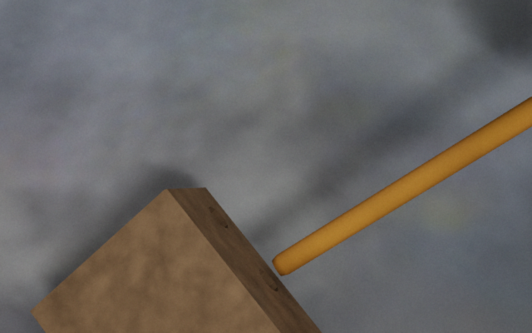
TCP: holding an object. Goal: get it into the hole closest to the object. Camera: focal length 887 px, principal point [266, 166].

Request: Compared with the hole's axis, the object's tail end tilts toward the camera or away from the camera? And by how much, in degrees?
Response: Away, 5 degrees

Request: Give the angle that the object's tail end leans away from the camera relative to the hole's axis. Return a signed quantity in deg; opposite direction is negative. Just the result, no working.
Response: +5

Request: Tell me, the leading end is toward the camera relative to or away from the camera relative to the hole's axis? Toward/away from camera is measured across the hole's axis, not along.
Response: Away

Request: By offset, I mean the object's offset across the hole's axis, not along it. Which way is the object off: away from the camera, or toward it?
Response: away

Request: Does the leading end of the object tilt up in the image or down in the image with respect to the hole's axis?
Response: Up

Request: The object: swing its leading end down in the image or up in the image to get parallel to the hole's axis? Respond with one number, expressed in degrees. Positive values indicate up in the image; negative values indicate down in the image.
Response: -9

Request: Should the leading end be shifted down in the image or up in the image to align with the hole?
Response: Down

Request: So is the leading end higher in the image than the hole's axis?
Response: Yes
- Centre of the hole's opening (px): [268, 280]
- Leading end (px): [276, 268]
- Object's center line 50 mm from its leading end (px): [428, 175]
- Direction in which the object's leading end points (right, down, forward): [-0.84, 0.53, 0.12]
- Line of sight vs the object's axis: 80 degrees
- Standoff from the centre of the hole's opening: 3.2 mm
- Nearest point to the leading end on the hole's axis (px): [277, 273]
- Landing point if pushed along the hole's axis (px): [268, 275]
